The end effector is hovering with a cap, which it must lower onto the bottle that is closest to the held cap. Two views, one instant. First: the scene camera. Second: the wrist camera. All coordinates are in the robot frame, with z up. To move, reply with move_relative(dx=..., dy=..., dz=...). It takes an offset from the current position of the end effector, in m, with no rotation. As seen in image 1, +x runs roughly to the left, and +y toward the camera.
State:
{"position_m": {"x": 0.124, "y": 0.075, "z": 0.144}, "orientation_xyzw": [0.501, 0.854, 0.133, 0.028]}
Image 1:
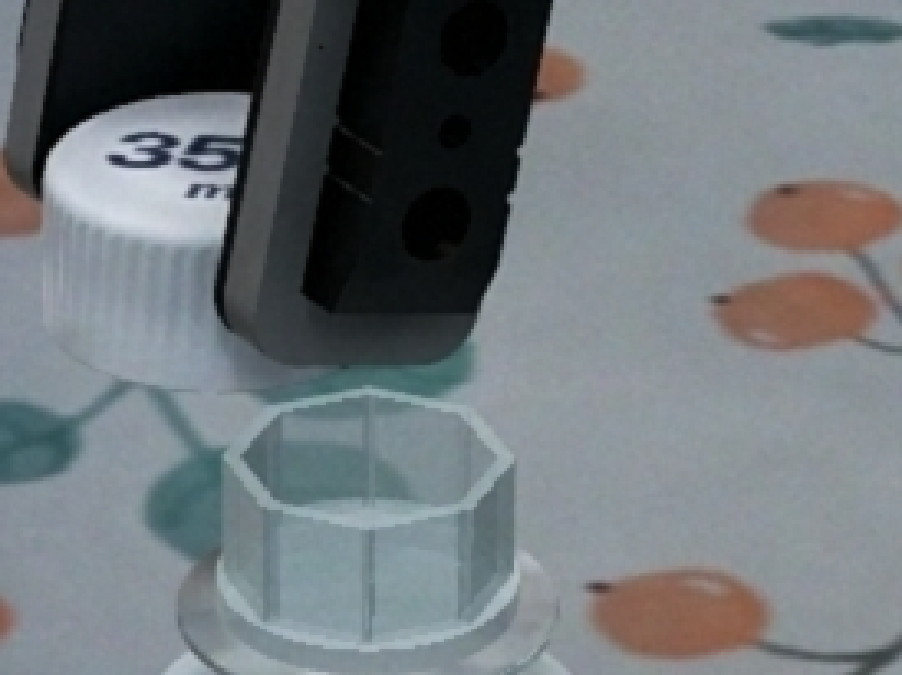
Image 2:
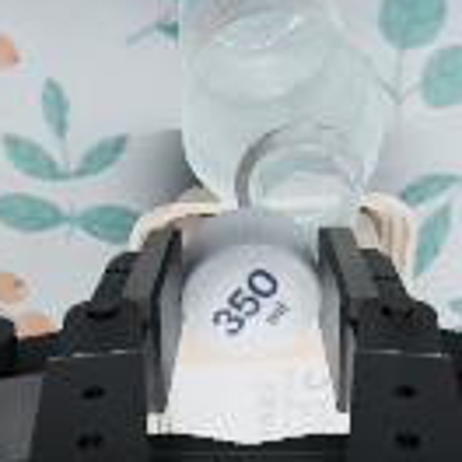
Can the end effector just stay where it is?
move_relative(dx=0.000, dy=0.000, dz=0.000)
